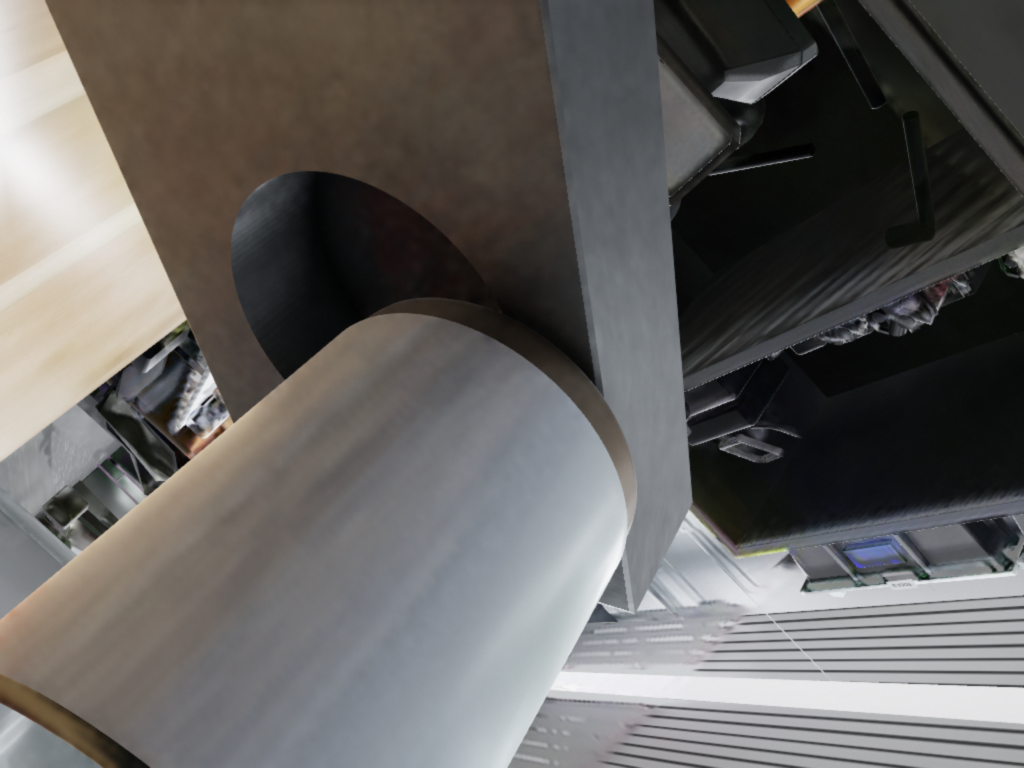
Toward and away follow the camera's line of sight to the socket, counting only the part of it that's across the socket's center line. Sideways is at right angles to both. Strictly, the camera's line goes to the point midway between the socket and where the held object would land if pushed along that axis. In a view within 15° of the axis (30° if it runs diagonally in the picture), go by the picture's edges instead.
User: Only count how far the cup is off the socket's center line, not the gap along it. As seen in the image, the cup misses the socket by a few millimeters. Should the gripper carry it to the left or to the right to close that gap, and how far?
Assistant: To the left, 32 mm
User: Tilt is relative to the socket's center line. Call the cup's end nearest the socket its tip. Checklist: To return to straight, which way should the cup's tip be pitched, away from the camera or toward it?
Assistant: The tip should be pitched 1.7° toward the camera.
